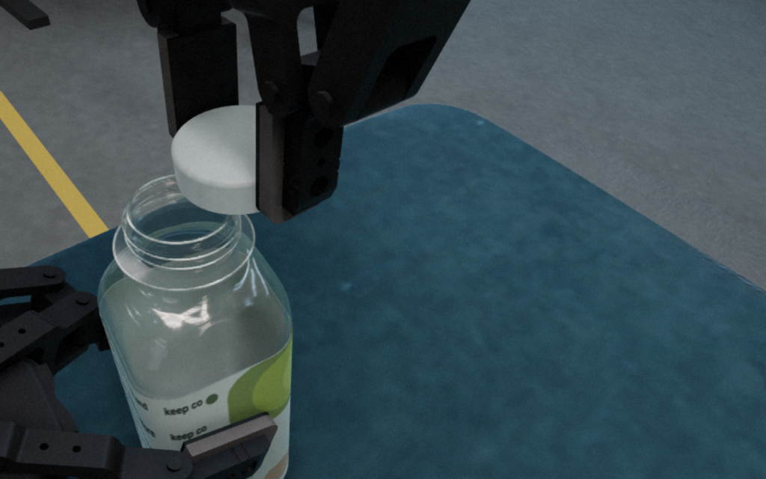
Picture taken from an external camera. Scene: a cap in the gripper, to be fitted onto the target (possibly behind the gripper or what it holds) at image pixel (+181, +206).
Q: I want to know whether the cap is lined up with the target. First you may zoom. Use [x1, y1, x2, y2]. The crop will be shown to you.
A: [50, 0, 450, 400]
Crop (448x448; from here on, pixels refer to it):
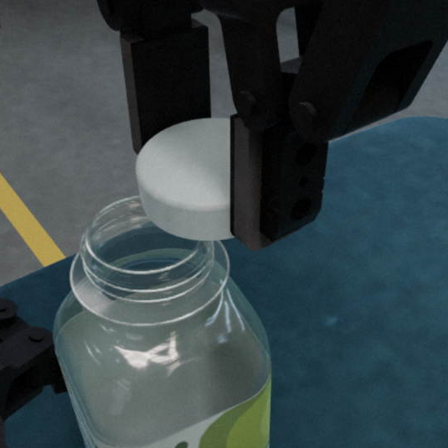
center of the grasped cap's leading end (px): [214, 191]
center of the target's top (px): [146, 231]
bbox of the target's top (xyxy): [84, 194, 206, 272]
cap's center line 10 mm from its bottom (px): [210, 163]
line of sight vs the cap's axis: 50 deg
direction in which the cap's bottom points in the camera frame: [-0.07, 0.68, 0.73]
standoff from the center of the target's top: 9 mm
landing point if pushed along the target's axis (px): [215, 215]

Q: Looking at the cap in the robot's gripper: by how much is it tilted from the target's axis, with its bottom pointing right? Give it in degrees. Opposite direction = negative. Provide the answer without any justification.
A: 4

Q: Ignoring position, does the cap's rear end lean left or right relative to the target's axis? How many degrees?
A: 4 deg left

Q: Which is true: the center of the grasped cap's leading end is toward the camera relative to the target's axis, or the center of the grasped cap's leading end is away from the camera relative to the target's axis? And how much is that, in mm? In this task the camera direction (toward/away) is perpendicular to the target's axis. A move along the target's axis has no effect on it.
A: 4 mm away

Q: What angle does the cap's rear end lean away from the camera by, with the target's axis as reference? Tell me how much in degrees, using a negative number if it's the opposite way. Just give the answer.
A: -1

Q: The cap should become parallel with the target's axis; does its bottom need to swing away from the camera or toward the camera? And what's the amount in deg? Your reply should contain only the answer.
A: 1 deg toward
